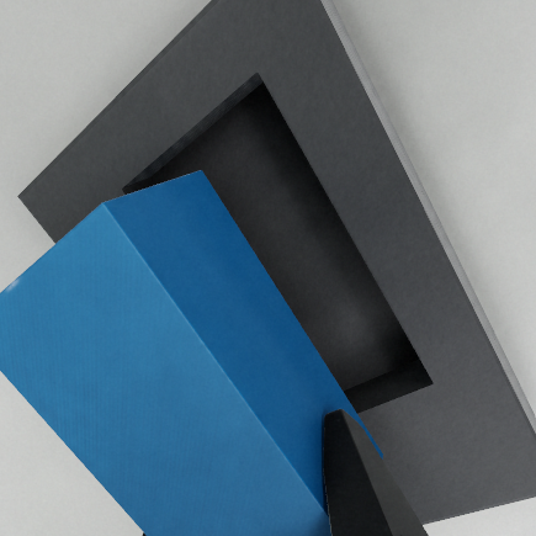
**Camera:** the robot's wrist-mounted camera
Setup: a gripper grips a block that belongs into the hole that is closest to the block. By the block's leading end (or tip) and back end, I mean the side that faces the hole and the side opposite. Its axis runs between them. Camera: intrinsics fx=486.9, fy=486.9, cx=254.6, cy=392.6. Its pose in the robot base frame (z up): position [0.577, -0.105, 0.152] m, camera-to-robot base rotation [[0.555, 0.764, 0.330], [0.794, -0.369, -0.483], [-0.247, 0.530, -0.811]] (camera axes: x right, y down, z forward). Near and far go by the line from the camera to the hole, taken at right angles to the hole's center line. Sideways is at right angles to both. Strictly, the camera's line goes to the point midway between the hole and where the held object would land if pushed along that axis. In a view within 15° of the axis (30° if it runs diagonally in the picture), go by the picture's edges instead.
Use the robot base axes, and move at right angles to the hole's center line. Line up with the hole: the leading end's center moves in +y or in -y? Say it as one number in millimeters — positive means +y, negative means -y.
+17

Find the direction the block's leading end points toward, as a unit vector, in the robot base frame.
[0.04, -0.01, -1.00]

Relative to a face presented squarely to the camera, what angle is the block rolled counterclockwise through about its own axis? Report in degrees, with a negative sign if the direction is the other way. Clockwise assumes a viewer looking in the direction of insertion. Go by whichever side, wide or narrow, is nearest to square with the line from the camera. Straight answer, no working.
-25

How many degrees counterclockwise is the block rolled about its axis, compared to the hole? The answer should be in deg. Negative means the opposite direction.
0

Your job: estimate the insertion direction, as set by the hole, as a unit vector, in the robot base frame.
[0.00, 0.00, -1.00]

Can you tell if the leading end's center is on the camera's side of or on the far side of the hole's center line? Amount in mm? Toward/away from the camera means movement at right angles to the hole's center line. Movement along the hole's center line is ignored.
18 mm to the far side

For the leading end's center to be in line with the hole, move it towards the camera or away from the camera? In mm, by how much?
18 mm towards

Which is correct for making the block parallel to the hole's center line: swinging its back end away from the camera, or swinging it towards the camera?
away

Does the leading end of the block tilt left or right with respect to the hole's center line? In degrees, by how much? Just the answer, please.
2° right

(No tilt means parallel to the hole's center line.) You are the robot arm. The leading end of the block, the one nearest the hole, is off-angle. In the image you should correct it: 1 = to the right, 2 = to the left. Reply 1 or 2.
2

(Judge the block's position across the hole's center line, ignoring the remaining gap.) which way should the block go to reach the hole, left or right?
right

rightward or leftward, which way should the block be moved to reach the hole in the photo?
rightward
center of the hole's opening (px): (282, 289)
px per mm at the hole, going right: 4.0
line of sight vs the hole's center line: 24°
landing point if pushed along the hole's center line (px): (247, 342)
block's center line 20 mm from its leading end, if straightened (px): (210, 404)
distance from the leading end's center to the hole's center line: 18 mm
